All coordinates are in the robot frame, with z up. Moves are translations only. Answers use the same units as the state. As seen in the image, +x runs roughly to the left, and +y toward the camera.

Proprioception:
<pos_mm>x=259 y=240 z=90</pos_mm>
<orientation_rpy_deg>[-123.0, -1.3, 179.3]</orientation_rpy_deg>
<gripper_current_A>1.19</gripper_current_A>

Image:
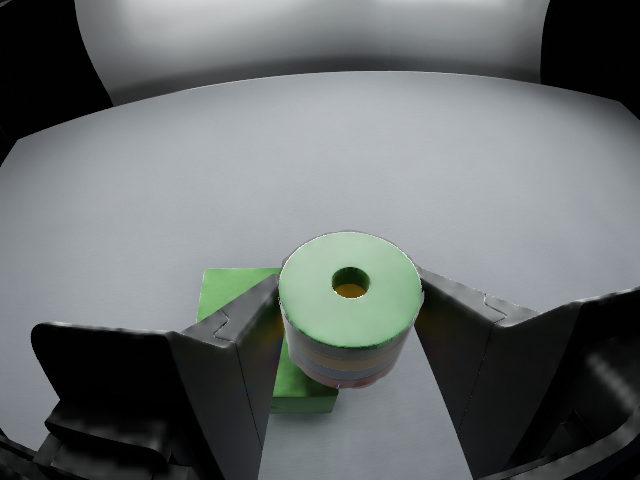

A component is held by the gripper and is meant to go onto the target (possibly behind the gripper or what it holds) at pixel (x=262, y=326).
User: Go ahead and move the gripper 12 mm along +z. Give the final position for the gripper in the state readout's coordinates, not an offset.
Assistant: x=259 y=240 z=102
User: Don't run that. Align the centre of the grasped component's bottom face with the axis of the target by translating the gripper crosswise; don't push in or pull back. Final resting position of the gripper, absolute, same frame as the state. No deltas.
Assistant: x=292 y=230 z=90
